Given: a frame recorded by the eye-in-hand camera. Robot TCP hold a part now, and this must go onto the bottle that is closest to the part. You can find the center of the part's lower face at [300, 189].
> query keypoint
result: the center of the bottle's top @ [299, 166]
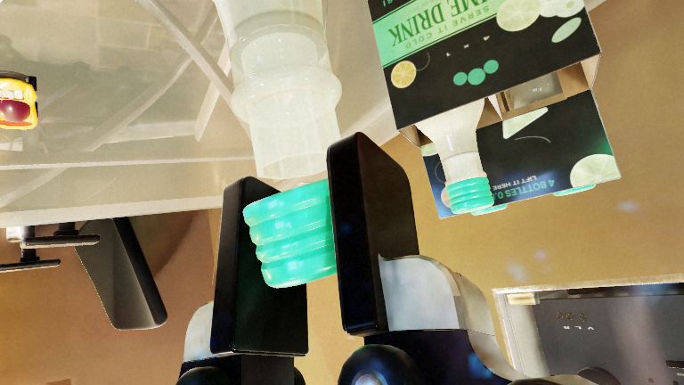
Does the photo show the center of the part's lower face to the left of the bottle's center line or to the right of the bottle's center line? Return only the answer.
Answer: left
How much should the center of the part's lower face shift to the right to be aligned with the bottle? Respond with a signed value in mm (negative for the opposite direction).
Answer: 0.8
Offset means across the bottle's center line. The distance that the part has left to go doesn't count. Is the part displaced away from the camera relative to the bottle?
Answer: No
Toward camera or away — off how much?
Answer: 2.3 mm toward the camera.
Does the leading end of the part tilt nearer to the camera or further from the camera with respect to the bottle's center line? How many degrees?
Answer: 8.7 degrees nearer
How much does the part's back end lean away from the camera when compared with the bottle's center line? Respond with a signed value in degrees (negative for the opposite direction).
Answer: 8.7
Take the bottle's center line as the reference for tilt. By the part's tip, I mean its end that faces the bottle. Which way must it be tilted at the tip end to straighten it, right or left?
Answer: right
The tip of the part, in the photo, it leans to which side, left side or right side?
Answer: left
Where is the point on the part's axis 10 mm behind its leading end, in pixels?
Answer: [314, 234]
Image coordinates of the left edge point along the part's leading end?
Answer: [241, 208]
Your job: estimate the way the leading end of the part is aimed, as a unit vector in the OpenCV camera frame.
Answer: [-0.31, -0.95, 0.02]
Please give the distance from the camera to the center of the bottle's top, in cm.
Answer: 9.0 cm
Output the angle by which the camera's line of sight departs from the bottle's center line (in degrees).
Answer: 74.6
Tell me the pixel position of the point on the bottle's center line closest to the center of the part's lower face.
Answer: [304, 191]
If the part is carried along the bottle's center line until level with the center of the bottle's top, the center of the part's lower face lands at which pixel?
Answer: [295, 164]
